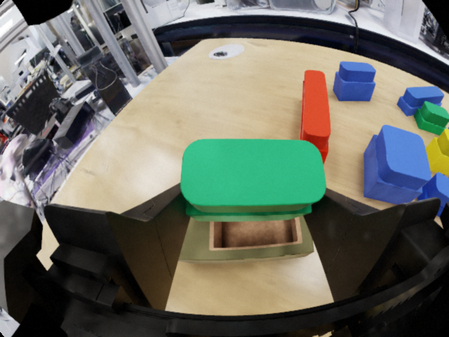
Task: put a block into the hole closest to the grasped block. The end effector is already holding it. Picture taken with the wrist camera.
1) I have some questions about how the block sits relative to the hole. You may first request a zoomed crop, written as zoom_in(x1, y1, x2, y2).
zoom_in(150, 90, 330, 270)
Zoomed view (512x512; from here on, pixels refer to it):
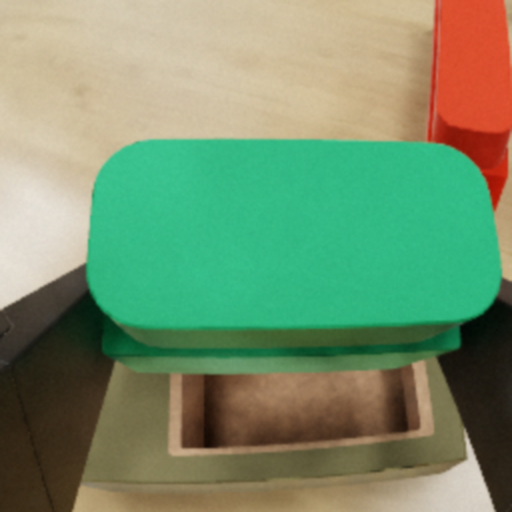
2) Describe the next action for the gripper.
Swing the block's top 8.4° to the left and 15.0° away from the viewer, pivoting on its leading end. Shift the block 10.3 mm toward the viewer. Then guide it straight in.
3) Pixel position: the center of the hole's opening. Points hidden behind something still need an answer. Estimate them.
[296, 381]
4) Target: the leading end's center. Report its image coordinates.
[268, 308]
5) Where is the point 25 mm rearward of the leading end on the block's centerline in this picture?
[279, 284]
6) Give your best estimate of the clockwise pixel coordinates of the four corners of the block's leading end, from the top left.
[139, 246], [388, 246], [398, 368], [134, 372]
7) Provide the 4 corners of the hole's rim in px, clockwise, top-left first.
[182, 333], [404, 310], [421, 429], [180, 449]
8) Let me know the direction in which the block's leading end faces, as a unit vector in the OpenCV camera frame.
[0.01, 0.34, 0.94]
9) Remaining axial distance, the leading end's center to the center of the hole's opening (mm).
33.2 mm
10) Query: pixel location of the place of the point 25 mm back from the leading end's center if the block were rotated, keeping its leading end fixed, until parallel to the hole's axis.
[251, 261]
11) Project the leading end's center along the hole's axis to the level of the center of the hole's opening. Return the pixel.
[283, 351]
